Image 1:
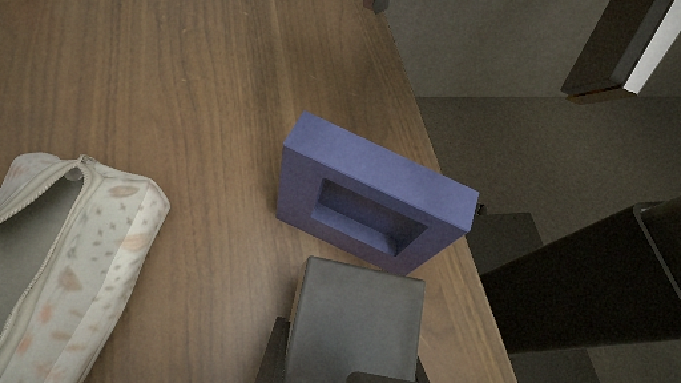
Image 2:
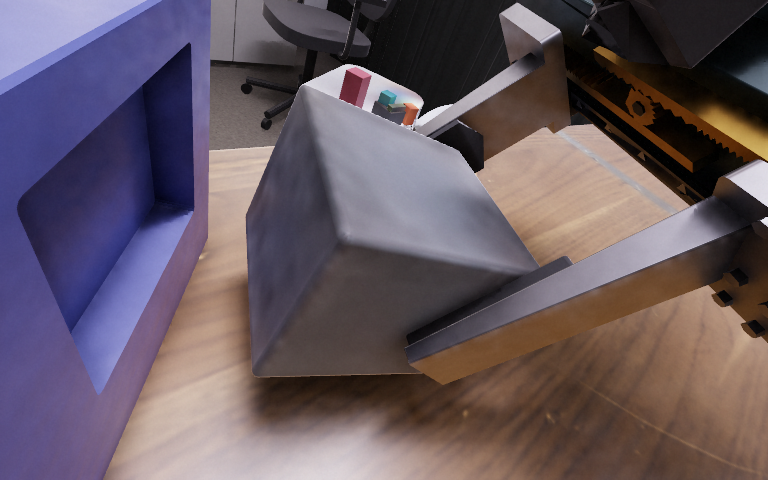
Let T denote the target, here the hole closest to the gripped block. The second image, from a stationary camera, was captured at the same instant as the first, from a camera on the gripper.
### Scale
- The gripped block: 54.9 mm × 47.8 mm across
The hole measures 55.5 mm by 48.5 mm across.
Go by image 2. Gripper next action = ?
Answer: Tilt the gripped block's tail end 18.3° to the near side, pivoting on its leading end. Move the gripped block 2.7 mm toward the bottom of the picture and 8.0 mm to the near side. Then push it straight in.
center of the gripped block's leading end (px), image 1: (357, 270)
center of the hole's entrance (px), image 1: (362, 221)
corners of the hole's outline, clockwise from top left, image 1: (322, 177), (428, 227), (395, 257), (310, 217)
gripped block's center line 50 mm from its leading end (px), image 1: (338, 377)
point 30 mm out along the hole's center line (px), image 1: (341, 271)
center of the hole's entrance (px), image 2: (147, 208)
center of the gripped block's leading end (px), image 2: (276, 222)
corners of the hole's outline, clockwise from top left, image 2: (13, 203), (191, 40), (194, 210), (98, 397)
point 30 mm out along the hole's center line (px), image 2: (298, 238)
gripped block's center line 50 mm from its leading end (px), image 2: (433, 254)
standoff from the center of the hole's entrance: 24.5 mm
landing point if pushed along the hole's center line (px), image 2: (163, 198)
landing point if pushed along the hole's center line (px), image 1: (374, 230)
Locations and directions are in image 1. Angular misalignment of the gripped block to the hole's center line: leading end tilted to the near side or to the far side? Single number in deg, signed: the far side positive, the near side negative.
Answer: -13.9
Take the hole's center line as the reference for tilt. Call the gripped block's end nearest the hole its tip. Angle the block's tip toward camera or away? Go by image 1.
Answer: away
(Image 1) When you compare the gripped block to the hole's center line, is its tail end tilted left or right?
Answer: right
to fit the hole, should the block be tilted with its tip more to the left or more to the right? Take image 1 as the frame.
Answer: right
